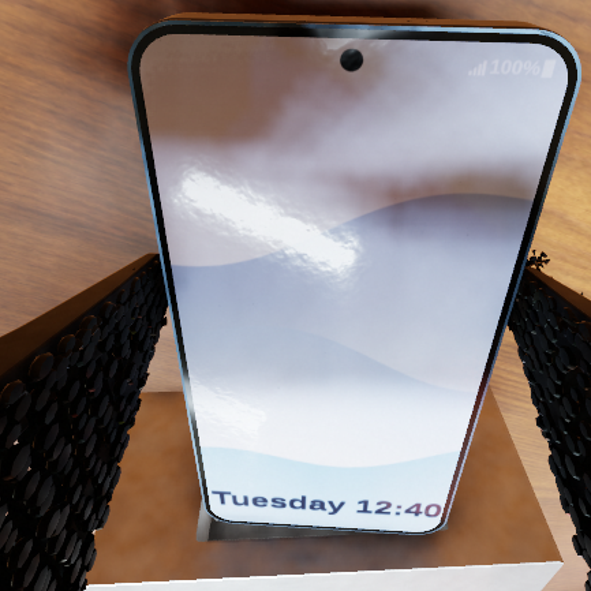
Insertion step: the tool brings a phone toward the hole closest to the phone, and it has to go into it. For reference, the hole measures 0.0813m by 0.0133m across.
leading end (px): (323, 514)
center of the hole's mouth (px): (322, 508)
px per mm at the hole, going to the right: 3.0
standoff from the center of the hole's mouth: 0.7 mm
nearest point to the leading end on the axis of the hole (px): (322, 507)
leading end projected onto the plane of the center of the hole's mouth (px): (323, 515)
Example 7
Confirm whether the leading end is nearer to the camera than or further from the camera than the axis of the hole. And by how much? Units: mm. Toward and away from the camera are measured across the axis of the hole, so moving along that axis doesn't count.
nearer, 1.6 mm
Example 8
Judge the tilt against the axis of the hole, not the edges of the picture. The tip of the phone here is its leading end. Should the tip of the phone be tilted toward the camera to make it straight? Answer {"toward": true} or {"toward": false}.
{"toward": false}
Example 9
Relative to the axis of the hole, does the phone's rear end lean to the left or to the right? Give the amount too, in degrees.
left, 1°
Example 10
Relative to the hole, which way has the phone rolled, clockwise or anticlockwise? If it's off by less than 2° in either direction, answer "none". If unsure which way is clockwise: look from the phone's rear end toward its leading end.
clockwise
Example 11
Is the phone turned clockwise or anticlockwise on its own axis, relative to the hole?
clockwise
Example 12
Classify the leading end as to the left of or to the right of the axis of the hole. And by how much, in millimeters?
right, 0.3 mm
